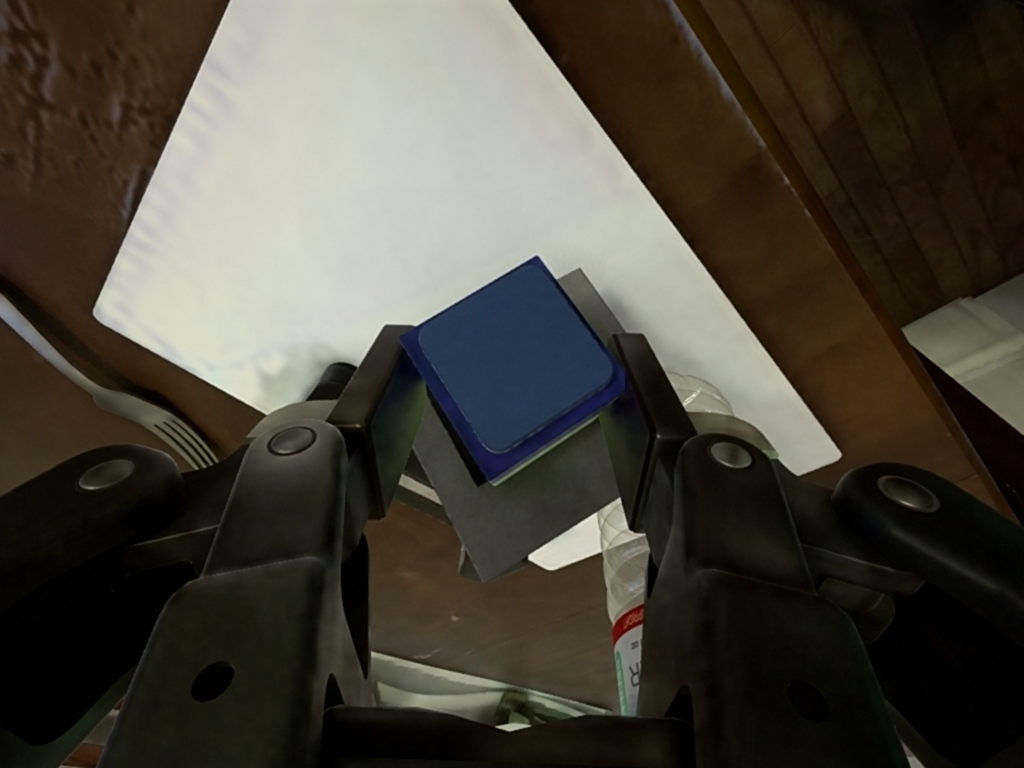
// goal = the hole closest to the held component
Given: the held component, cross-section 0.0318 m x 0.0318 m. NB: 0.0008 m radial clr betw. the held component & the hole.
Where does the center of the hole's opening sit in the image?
x=500, y=402
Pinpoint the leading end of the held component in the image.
x=512, y=402
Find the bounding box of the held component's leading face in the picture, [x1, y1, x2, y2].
[431, 326, 594, 486]
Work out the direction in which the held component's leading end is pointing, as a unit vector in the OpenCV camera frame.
[-0.01, 0.25, 0.97]
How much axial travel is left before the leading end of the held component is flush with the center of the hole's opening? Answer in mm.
Hard to tell from nearly end-on: probably 0 to 5 mm. A look from the side would help.
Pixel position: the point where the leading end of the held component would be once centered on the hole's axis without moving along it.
x=500, y=400
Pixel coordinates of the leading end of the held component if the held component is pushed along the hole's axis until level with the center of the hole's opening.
x=512, y=404
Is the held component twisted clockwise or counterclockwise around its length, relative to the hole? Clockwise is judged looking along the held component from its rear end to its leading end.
Counterclockwise
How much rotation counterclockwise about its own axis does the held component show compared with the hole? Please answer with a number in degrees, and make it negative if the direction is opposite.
3
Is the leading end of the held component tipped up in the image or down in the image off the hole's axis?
Up
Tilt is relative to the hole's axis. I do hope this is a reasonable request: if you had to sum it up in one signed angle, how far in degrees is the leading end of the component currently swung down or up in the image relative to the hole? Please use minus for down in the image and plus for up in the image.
+3°
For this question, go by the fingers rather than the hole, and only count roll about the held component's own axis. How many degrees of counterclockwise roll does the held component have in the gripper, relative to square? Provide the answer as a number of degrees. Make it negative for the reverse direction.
35
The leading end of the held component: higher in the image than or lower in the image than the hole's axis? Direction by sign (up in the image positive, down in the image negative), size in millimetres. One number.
-0.6
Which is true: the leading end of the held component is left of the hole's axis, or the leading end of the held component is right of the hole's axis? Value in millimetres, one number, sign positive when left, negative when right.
-3.2
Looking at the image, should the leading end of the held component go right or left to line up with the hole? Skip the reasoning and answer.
Left
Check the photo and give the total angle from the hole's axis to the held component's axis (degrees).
3
